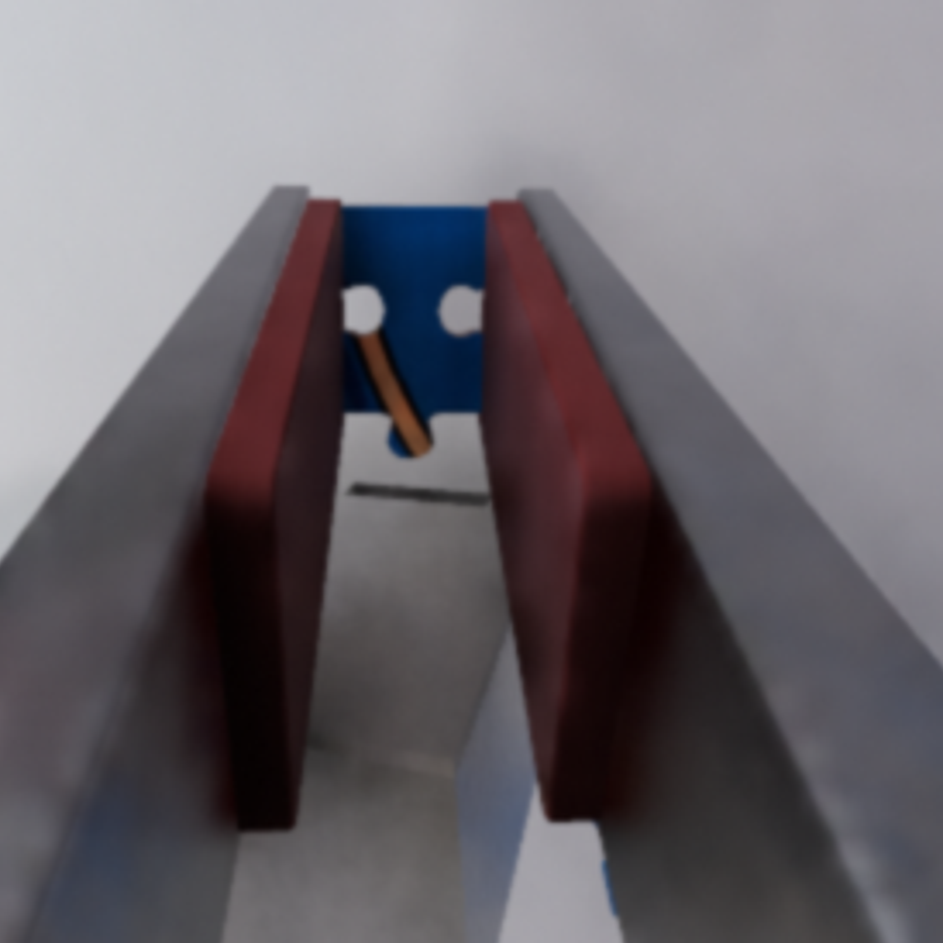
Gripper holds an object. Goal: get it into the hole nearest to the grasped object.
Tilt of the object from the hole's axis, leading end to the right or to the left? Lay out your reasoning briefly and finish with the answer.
Leading end at x=410, y=455
20 mm back along its center line: x=412, y=255
If it were straight, that would be at x=395, y=256
The difference has a component of 16.4 px to the right
At about 10.44 px/mm, that's 16.4 / 10.44 = 1.6 mm
Its back end leans asin(1.6 / 20) = 5° that way, so its leading end points to the left
So: left
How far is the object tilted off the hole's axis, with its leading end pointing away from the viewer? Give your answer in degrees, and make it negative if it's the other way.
0
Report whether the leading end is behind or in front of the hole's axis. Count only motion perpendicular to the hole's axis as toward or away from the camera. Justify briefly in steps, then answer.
Leading end at x=410, y=455, hole at x=417, y=494
Gap along the axis ≈ 7.3 mm
Pushed straight in, it lands at x=415, y=524
Its miss has a component of 29.8 px toward the viewer
Scale that way ≈ 4.43 px/mm
Offset = 29.8 / 4.43 = 6.7 mm
So: in front
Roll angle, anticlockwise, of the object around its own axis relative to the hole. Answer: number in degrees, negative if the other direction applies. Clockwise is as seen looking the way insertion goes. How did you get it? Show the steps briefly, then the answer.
Across its leading end, its midline runs from x=387, y=455 to x=432, y=455
Matched to the hole, that would run from x=389, y=452 to x=431, y=458
So it's rolled about 21° anticlockwise
So: +21
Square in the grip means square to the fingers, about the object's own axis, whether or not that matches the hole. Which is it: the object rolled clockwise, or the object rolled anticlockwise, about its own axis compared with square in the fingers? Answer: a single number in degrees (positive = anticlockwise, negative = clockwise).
0
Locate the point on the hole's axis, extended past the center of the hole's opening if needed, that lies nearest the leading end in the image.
x=413, y=430
